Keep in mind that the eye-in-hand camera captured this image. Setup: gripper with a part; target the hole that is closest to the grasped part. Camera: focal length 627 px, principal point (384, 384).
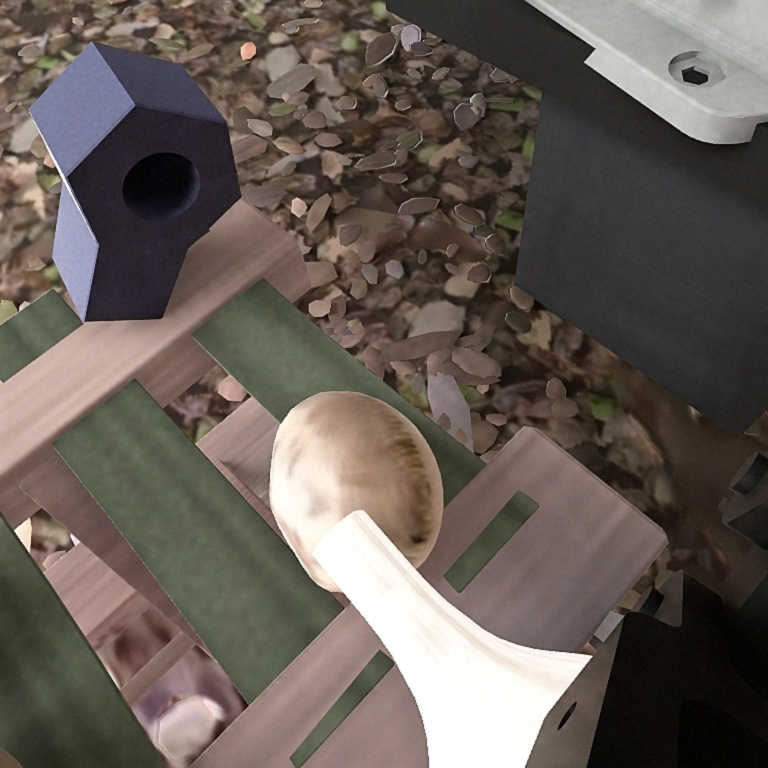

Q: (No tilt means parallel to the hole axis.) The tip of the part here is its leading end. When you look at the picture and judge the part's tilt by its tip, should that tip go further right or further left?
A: The tip should go further right.
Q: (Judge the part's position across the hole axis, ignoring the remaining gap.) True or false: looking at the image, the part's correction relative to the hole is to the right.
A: True
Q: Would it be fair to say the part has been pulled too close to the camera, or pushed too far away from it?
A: pulled
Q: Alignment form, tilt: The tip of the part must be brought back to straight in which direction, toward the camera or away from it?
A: The tip must be brought back 11° away from the camera.
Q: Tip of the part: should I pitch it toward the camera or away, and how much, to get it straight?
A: Away, 11°
